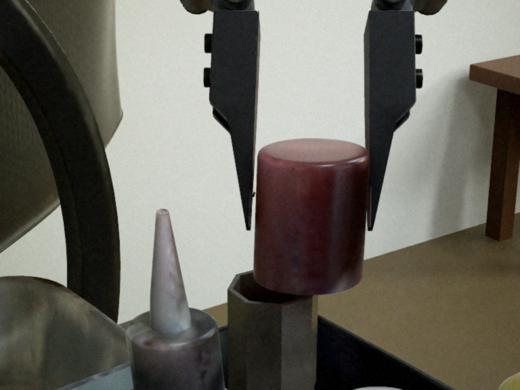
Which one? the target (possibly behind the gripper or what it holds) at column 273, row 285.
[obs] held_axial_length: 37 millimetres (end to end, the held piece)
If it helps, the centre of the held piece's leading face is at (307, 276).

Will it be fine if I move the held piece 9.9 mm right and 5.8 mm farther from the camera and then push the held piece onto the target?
No. That move goes the wrong way. Tilt the held piece's tail end 5 deg closer to the camera, pivoting on its lower end. Shift the held piece 9.9 mm left and 5.8 mm farther from the camera. Then push it straight on.
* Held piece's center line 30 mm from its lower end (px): (309, 173)
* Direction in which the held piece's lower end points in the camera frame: [-0.01, 0.96, 0.27]
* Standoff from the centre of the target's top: 6.0 mm
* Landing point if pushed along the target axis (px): (307, 295)
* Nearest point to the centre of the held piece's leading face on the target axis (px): (273, 266)
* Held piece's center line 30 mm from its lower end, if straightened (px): (310, 176)
